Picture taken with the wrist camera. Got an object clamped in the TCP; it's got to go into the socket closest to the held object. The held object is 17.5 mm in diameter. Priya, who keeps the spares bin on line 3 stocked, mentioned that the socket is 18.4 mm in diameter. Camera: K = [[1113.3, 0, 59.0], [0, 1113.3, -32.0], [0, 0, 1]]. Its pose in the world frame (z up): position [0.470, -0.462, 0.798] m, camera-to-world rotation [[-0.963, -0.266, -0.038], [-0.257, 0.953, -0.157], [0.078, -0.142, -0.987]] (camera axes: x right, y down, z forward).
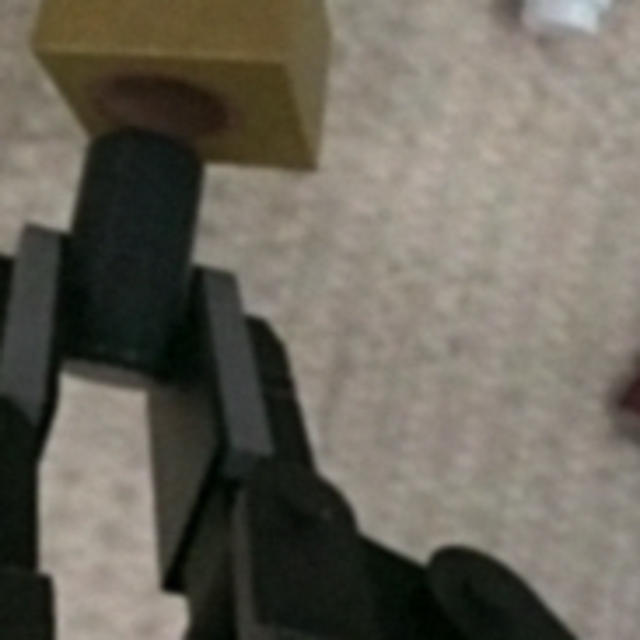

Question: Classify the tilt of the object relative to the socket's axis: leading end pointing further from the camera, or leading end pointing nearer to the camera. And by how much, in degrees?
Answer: 1 degree nearer
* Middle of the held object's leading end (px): (146, 151)
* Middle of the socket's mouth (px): (163, 106)
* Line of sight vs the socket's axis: 66 degrees
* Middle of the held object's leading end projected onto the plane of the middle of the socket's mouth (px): (150, 130)

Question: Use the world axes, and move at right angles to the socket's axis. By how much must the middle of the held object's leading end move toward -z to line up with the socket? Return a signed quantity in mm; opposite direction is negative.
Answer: -8

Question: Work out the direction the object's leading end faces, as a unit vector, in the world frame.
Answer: [0.01, -0.94, -0.35]

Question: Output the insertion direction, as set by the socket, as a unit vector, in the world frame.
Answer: [0.00, -0.93, -0.36]

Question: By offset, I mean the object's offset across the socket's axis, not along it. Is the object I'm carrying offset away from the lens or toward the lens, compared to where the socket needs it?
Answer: It's offset away from the lens.

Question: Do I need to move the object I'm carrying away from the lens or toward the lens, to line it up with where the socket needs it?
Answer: I need to move it toward the lens.
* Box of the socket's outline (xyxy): [98, 75, 229, 135]
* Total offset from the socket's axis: 9 mm
